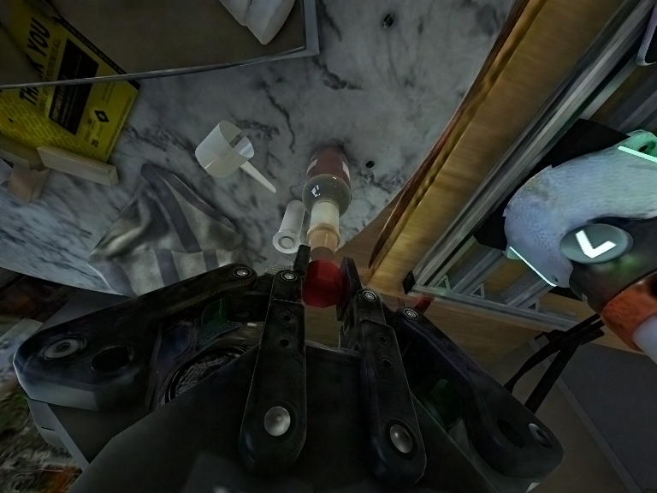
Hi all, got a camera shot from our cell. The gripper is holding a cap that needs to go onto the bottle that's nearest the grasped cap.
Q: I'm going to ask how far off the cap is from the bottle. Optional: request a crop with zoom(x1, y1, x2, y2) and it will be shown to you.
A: zoom(260, 200, 370, 310)
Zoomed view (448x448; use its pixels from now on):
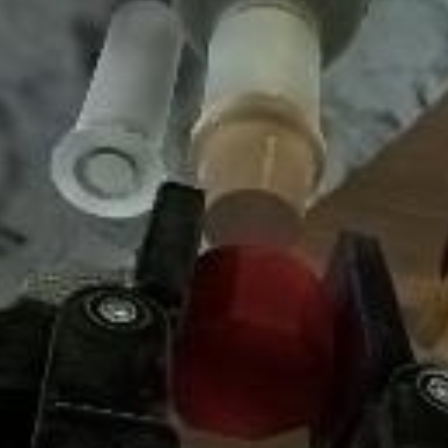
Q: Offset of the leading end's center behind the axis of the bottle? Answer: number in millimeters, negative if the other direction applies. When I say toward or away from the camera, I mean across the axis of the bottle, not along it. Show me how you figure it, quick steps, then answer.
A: Leading end at (249, 306), bottle at (251, 227)
Gap along the axis ≈ 26.5 mm
Pushed straight on, it lands at (257, 190)
Its miss has a component of 38.0 px toward the viewer
Scale that way ≈ 4.38 px/mm
Offset = 38.0 / 4.38 = 8.7 mm
=> -8.7
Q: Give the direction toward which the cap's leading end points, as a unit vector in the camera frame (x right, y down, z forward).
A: [0.05, -0.59, 0.81]
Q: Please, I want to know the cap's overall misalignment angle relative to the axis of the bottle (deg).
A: 4
